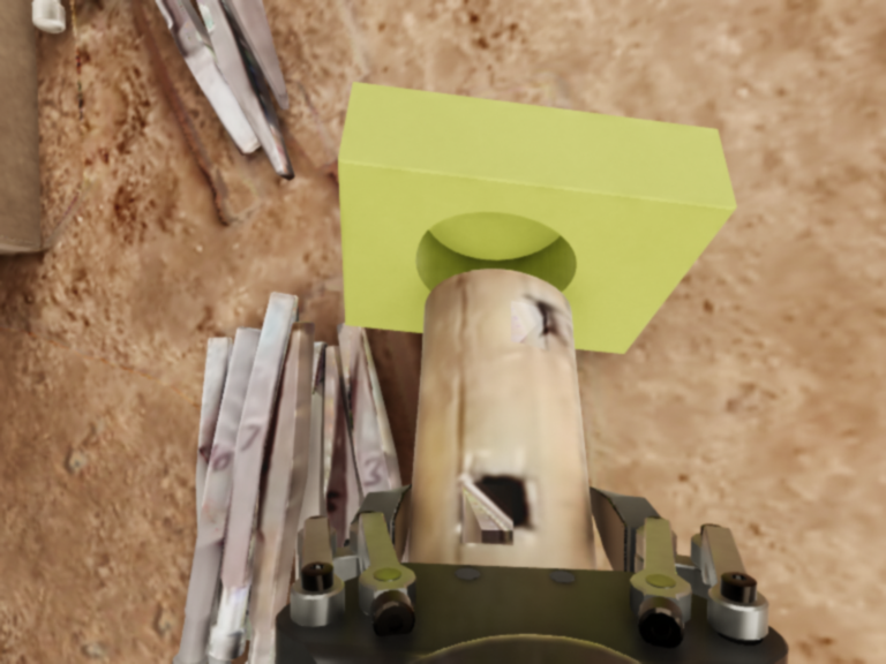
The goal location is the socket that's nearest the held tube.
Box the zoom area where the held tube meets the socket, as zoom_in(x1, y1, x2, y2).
zoom_in(260, 114, 810, 664)
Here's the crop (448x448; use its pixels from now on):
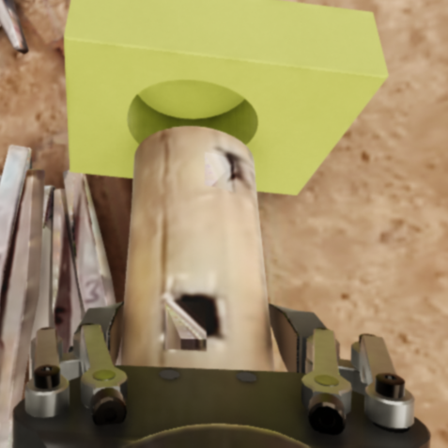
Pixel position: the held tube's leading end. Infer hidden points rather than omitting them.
(191, 162)
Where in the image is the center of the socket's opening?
(188, 125)
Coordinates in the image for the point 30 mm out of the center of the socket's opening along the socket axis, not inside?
(188, 177)
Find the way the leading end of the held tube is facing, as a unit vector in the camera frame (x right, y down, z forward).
[0.04, -0.83, 0.55]
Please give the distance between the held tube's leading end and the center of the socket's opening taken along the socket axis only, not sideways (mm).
5
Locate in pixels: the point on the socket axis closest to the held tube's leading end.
(188, 133)
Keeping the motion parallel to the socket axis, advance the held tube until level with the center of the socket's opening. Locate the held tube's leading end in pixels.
(191, 155)
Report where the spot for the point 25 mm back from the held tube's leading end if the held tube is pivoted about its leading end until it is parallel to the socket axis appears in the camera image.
(190, 204)
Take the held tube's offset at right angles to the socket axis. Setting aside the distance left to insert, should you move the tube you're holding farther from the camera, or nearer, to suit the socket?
Nearer
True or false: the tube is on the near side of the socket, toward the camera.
False
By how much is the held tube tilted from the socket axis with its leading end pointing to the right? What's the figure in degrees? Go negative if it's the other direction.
-1
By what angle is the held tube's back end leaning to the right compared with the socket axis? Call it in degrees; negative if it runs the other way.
1
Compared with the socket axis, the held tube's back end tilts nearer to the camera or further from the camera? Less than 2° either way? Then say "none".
nearer
